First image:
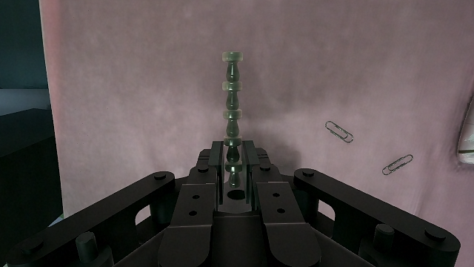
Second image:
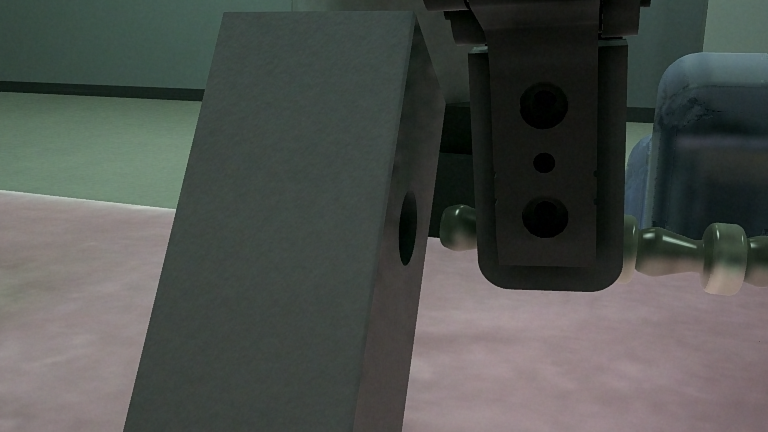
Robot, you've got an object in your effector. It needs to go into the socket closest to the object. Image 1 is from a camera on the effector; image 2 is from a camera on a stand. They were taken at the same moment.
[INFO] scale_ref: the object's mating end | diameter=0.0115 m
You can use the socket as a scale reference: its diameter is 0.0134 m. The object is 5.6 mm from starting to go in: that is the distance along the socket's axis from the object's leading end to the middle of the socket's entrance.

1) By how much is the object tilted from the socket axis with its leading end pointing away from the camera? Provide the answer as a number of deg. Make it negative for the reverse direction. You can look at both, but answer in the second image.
-2
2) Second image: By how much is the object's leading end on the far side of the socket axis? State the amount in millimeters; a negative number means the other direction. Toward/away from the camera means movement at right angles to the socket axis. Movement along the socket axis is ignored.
1.8
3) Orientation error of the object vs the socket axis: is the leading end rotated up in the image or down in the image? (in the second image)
up
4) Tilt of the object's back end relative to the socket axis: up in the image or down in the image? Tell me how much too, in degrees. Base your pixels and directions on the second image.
2° down
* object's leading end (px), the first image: (234, 186)
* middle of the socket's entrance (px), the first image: (237, 194)
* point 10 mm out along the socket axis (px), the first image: (237, 180)
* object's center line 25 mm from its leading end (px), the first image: (233, 148)
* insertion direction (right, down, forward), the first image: [-0.01, 0.97, 0.26]
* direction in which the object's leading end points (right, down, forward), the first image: [0.01, 0.97, 0.22]
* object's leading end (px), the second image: (442, 226)
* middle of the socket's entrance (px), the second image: (408, 227)
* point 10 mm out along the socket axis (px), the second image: (464, 231)
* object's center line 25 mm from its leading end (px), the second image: (589, 241)
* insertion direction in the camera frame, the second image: [-0.96, -0.07, 0.26]
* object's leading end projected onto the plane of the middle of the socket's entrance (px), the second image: (410, 224)
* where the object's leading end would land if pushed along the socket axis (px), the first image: (234, 194)
